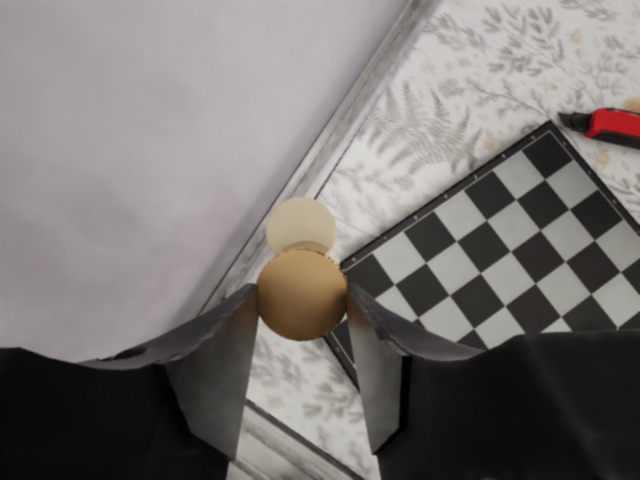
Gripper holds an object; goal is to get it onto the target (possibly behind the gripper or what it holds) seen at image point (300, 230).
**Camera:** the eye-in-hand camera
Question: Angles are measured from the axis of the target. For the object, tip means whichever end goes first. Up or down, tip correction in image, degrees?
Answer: Down 14°
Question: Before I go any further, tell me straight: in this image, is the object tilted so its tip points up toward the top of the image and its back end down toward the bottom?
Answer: Yes
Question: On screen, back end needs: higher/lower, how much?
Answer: Higher, 14°
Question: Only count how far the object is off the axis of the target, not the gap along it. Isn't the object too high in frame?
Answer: No
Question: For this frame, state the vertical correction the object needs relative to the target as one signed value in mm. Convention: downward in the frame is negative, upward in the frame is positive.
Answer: +28.9 mm
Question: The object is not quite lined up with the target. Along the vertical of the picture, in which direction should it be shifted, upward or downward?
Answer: Upward
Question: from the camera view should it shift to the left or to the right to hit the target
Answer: to the left
